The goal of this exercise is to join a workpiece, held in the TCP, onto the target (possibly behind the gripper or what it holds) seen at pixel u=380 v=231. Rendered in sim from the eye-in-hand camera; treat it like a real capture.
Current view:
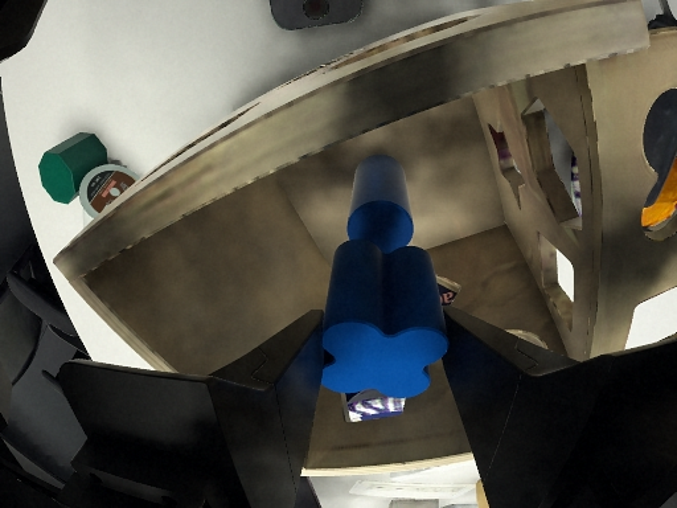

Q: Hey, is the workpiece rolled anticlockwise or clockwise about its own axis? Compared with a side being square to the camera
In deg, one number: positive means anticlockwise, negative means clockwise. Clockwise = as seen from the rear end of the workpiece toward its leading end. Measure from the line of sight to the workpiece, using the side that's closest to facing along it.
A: -10
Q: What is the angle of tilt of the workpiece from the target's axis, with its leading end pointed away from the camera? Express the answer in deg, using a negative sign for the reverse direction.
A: 1
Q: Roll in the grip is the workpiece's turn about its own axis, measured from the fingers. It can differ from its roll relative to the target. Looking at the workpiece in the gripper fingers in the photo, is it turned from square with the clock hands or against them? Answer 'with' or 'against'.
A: with
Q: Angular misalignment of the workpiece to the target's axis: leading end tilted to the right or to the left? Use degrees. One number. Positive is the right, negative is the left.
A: -1
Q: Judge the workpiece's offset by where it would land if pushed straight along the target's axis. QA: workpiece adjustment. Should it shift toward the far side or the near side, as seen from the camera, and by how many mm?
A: Near side, 6 mm
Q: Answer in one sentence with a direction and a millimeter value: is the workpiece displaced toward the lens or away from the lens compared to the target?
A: It is displaced 6 mm away from the lens.
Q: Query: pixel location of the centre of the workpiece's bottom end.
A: (379, 281)
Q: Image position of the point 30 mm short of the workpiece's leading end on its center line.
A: (379, 342)
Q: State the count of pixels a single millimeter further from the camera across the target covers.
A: 2.0
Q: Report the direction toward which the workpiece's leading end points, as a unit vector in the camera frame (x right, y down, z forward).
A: [0.09, -0.58, 0.81]
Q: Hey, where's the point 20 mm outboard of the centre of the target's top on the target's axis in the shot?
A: (380, 259)
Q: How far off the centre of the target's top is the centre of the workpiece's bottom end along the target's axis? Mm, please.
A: 26 mm
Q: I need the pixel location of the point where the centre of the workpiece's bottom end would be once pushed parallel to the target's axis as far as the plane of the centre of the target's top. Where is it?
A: (379, 242)
